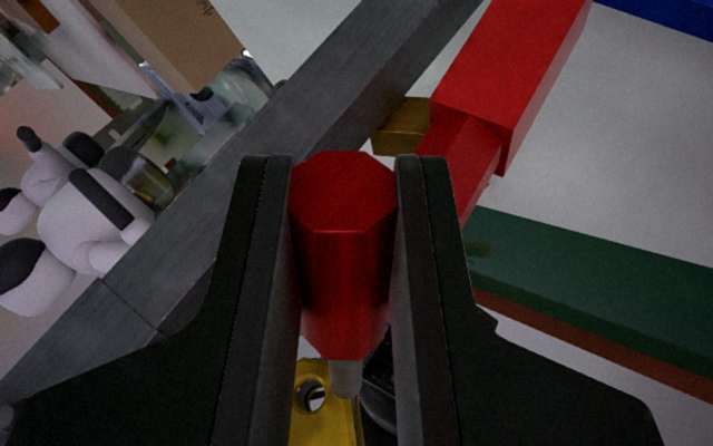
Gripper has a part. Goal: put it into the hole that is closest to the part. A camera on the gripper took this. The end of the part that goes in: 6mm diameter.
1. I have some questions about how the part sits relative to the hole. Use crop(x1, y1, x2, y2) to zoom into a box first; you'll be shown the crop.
crop(200, 236, 410, 446)
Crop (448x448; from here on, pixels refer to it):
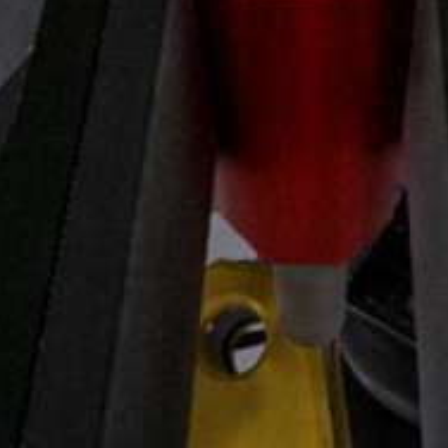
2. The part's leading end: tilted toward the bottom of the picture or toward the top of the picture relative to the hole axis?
down
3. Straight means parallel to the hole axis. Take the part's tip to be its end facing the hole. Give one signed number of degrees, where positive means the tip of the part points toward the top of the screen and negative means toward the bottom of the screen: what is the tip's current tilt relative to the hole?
-12
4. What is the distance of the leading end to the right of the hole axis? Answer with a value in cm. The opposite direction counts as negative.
0.80
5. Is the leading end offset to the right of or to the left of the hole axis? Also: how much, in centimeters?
0.80 cm right
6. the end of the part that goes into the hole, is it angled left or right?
left
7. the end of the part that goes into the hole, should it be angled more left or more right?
right
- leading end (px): (311, 324)
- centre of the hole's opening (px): (231, 337)
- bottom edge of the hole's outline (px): (229, 374)
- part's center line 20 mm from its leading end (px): (308, 224)
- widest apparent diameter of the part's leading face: 59 px
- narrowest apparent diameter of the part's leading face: 58 px
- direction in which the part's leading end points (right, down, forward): [-0.01, 0.64, 0.77]
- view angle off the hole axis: 15°
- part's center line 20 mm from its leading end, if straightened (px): (270, 282)
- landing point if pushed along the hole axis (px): (315, 329)
